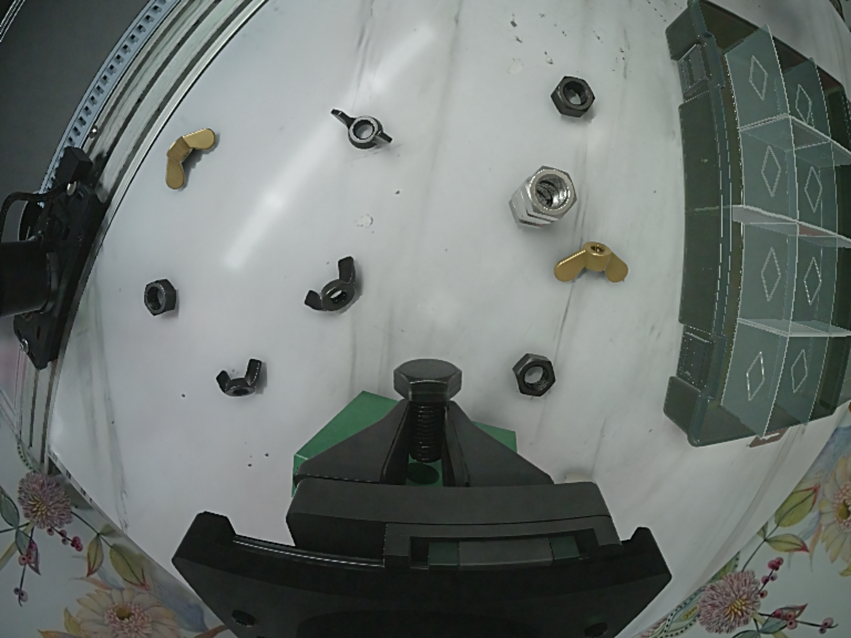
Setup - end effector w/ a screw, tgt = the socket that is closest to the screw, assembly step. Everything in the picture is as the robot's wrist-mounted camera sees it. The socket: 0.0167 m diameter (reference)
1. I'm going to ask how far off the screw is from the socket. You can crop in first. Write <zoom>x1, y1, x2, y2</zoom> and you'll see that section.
<zoom>310, 350, 520, 560</zoom>
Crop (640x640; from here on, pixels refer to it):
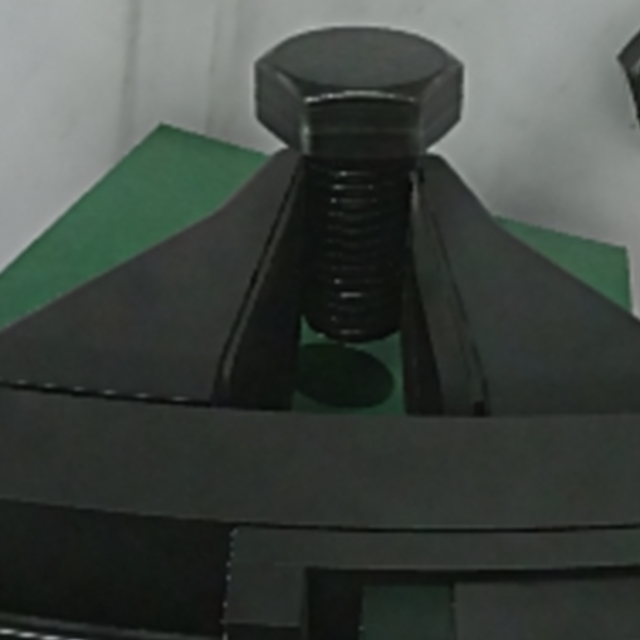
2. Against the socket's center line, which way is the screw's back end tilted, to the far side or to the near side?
near side
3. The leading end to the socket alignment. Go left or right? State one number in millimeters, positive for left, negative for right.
+0.5
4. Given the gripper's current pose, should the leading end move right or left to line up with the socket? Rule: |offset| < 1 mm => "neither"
neither
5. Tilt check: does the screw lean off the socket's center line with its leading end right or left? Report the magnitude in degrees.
right, 11 deg
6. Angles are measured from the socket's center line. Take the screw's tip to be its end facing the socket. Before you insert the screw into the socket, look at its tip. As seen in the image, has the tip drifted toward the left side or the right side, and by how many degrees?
The right side, 11 degrees
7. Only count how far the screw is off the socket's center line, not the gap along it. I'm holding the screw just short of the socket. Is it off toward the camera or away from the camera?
It's off toward the camera.
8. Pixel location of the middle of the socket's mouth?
(338, 374)
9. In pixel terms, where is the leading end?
(357, 317)
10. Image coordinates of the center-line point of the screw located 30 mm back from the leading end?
(361, 125)
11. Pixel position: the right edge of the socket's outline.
(395, 388)
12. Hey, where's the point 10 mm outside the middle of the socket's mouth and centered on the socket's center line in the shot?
(353, 319)
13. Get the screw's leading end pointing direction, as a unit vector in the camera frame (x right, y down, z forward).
[-0.01, 0.97, 0.23]
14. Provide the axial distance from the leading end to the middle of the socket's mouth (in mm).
11.7 mm
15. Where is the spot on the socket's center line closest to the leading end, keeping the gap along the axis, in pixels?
(356, 309)
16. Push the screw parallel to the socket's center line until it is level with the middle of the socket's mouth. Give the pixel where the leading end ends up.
(339, 383)
